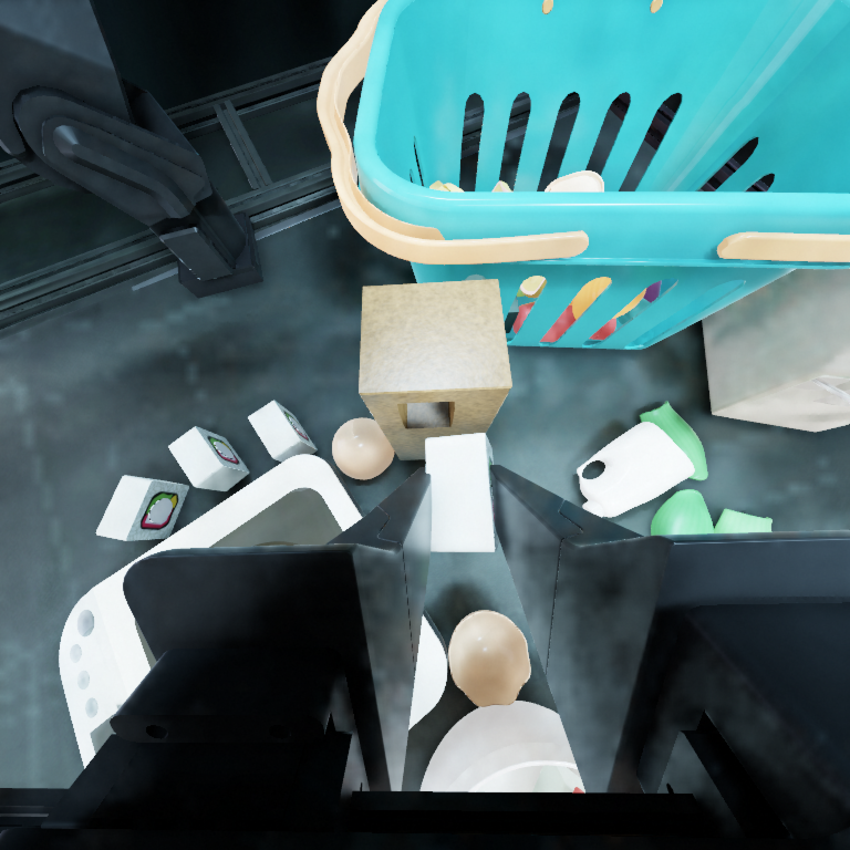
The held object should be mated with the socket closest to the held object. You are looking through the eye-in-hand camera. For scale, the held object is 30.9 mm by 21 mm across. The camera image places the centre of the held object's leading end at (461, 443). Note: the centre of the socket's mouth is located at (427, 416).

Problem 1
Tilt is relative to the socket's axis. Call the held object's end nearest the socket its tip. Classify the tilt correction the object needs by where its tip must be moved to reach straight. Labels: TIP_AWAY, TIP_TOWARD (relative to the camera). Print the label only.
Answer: TIP_AWAY

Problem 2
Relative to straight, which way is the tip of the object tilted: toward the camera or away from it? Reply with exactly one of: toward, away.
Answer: toward

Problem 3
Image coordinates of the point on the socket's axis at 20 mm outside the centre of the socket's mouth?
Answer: (428, 463)

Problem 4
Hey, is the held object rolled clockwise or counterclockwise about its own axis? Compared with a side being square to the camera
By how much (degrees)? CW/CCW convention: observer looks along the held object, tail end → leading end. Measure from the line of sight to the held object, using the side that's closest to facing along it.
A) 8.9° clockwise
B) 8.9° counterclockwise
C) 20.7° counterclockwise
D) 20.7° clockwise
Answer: B

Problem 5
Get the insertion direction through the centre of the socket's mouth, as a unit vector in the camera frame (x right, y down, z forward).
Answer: [-0.03, -0.95, 0.31]

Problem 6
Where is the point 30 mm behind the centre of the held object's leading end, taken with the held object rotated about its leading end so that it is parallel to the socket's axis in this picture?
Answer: (467, 527)

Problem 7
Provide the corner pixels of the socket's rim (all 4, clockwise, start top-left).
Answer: (395, 403), (455, 401), (451, 426), (404, 429)

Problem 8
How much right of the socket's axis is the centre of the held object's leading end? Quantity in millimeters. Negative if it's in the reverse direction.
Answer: 13

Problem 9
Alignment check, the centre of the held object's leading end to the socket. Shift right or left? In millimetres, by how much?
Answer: left, 13 mm

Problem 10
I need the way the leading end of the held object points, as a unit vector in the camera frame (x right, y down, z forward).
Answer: [-0.03, -0.97, 0.26]

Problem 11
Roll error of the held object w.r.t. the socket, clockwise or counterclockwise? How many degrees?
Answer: counterclockwise, 14.3°

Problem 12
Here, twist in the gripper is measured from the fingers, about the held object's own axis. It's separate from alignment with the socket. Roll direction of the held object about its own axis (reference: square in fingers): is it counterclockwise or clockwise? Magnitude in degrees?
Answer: counterclockwise, 13.5°

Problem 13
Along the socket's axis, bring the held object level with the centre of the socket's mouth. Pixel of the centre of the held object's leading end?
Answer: (459, 406)

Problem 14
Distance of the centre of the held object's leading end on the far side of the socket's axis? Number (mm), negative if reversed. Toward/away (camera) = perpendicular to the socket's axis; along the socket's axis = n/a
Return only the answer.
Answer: -10

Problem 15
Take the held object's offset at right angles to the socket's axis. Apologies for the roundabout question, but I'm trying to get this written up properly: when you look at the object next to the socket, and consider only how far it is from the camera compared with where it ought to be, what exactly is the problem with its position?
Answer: It's too close to the camera

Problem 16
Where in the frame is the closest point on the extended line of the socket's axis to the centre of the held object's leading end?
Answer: (428, 450)
